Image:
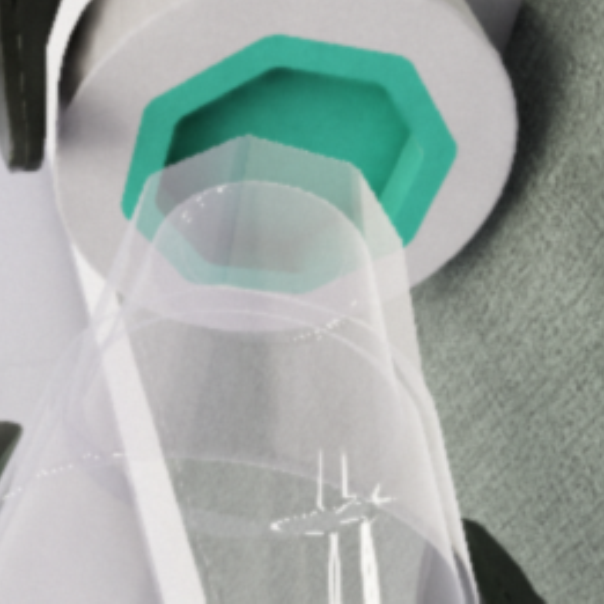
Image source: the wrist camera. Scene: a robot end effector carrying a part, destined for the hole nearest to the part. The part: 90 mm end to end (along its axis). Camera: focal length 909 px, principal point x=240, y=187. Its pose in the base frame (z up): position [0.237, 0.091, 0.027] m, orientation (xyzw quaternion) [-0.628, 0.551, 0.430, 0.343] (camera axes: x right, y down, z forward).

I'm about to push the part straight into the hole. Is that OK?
No. Tilt the part's rear end 11.7° to the right and 5.5° away from the viewer, pivoting on its leading end. Shift the part 10.3 mm to the right and 4.4 mm away from the viewer. Then push it straight in.

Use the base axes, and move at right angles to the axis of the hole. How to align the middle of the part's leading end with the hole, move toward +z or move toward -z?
-z

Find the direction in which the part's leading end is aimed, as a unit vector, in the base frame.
[0.47, 0.77, -0.43]

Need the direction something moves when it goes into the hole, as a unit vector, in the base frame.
[0.52, 0.83, -0.22]

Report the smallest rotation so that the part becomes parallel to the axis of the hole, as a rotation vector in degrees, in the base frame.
[11, -7, 0]
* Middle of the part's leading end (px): x=262, y=247
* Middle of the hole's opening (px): x=289, y=180
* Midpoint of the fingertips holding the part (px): x=222, y=535
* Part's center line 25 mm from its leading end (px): x=253, y=322
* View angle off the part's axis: 41.6°
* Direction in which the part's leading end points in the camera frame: [0.10, -0.61, 0.79]
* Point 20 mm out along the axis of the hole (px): x=302, y=231
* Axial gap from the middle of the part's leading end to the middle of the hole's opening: 27.0 mm
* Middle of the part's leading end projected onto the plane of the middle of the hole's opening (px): x=248, y=176
